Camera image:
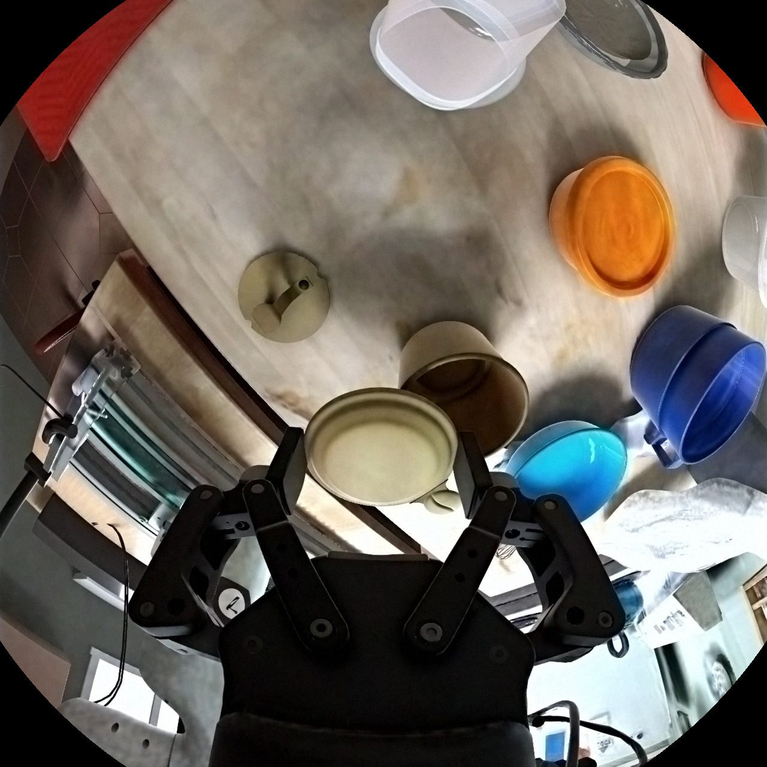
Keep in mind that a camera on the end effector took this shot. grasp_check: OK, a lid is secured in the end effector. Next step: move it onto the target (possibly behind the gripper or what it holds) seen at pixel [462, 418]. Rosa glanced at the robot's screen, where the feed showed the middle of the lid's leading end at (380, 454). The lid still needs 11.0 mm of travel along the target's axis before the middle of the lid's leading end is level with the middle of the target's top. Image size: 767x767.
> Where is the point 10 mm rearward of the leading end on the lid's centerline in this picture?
(380, 469)
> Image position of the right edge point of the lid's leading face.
(458, 443)
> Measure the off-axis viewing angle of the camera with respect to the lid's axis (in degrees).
43°
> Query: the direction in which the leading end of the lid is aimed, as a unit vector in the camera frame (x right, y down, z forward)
[0.00, -0.50, 0.87]
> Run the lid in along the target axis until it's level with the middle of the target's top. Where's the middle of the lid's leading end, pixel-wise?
(380, 438)
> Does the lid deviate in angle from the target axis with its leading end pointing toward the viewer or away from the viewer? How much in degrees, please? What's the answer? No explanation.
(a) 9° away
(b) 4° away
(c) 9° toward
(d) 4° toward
b
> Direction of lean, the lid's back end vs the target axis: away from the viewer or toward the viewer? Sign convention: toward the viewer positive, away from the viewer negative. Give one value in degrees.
4
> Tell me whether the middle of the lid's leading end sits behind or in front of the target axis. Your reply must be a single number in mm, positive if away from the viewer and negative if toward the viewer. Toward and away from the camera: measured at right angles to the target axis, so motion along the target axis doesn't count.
5.8
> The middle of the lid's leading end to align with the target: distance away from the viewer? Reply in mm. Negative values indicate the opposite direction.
-5.8
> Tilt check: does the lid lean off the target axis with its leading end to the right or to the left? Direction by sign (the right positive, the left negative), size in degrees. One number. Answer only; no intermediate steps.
0
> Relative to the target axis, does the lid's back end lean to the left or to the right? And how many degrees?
0°
